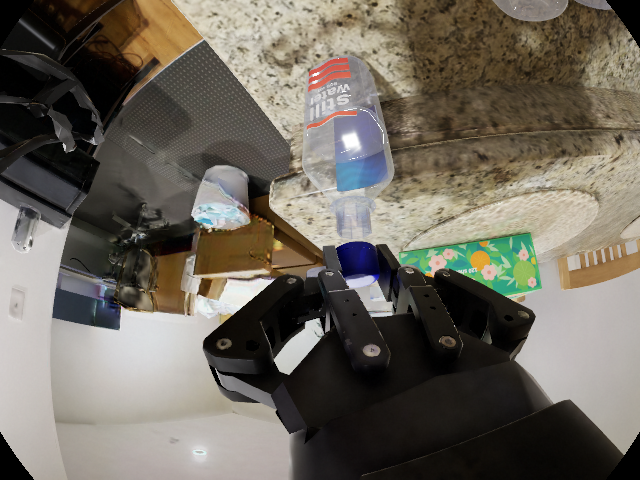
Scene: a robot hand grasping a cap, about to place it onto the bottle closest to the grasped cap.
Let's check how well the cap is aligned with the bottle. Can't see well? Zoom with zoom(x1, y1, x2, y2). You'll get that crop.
zoom(320, 210, 420, 310)
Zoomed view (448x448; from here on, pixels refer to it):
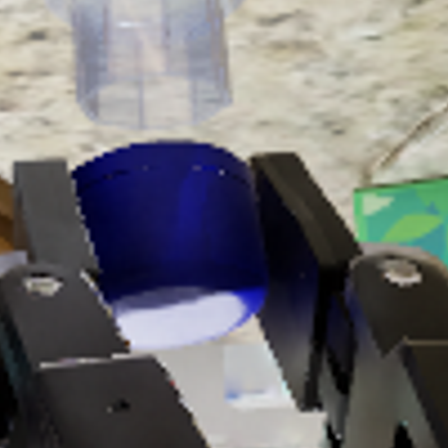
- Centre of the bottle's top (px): (155,103)
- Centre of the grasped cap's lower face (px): (155,190)
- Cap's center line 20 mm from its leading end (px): (168,314)
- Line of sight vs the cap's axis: 61.7 degrees
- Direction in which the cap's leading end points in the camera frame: [-0.03, -0.85, 0.52]
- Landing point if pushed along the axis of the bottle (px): (151,110)
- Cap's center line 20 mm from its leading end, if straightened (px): (161,322)
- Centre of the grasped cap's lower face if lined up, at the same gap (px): (159,183)
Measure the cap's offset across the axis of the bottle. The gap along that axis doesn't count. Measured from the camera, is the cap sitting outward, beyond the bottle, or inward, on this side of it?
Outward
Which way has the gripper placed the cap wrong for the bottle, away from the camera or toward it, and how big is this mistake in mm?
Away from the camera, 3 mm.
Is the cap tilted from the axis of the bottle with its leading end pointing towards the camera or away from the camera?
Away
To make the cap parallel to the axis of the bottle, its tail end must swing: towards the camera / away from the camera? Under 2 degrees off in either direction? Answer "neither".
Away
